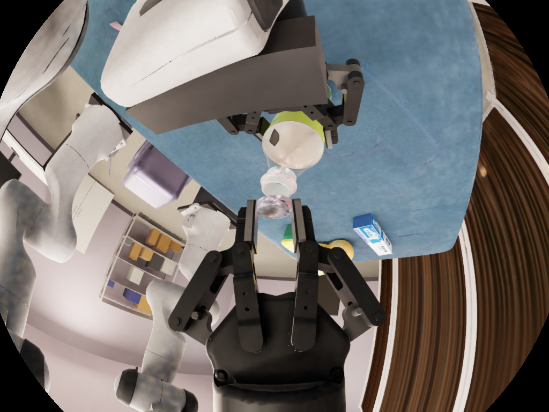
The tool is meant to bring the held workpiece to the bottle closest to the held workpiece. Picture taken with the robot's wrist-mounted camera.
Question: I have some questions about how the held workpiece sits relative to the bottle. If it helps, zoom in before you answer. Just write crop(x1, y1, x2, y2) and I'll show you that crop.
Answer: crop(240, 150, 340, 250)
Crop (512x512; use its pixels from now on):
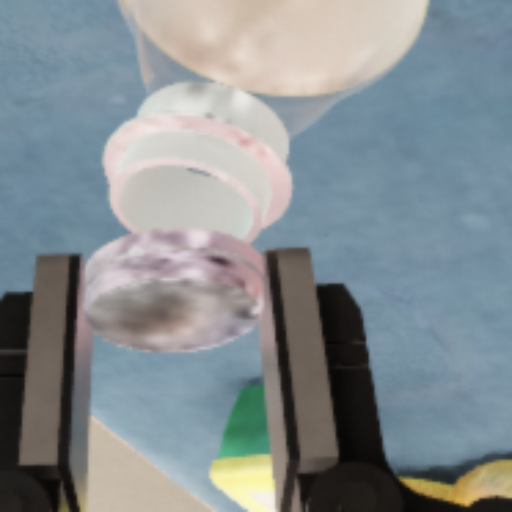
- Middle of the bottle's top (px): [184, 211]
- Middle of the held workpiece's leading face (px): [174, 272]
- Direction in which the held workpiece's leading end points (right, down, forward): [-0.03, -0.89, 0.45]
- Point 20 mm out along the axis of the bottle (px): [155, 318]
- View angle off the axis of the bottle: 54 degrees
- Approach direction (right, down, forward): [0.22, -0.82, 0.52]
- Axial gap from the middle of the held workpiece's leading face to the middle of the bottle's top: 9 mm
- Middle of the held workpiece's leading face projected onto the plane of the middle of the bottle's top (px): [187, 226]

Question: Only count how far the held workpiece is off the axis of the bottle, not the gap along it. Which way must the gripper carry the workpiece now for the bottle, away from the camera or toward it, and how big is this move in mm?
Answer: Toward the camera, 4 mm.

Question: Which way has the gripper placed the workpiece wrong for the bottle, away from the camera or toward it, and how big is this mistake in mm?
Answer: Away from the camera, 4 mm.

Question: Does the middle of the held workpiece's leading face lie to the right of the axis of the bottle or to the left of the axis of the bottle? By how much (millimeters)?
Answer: Right, 1 mm

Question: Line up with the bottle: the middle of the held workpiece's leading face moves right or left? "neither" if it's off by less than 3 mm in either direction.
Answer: neither

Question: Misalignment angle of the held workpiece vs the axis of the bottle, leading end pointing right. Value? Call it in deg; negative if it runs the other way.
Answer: -15

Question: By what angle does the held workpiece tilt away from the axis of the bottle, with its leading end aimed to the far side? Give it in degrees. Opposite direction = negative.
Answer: -3

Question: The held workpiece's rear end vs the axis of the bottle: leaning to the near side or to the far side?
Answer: Far side
